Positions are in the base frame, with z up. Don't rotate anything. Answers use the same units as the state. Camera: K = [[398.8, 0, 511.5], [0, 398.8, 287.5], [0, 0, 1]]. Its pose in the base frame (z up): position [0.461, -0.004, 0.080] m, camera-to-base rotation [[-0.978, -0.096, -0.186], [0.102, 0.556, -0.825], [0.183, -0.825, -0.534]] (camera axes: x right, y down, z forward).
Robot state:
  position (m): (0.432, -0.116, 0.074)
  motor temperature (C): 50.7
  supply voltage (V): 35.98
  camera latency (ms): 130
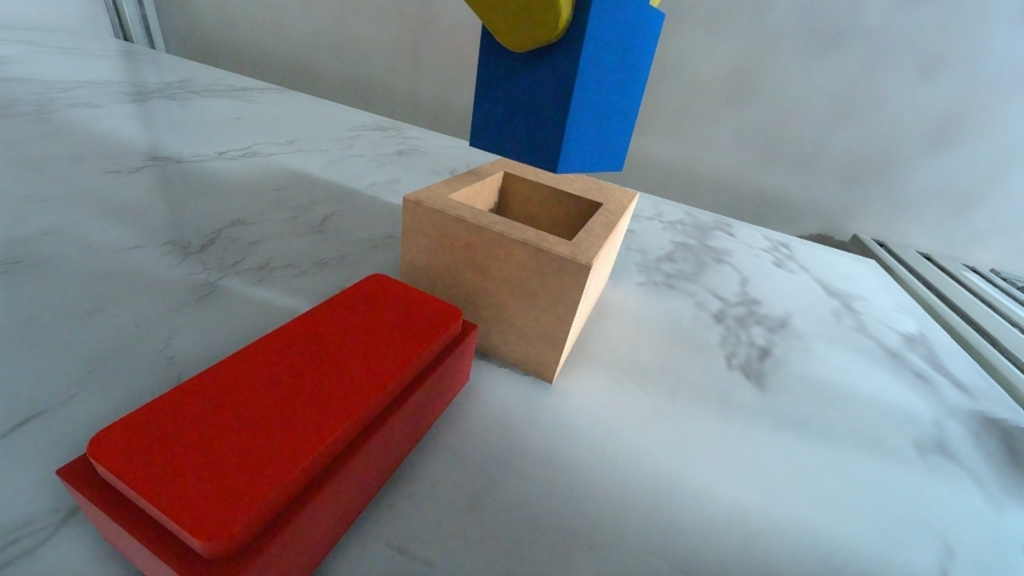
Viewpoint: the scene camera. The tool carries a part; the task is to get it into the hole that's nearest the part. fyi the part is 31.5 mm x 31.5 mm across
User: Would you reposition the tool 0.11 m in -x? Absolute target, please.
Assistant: (0.322, -0.116, 0.074)
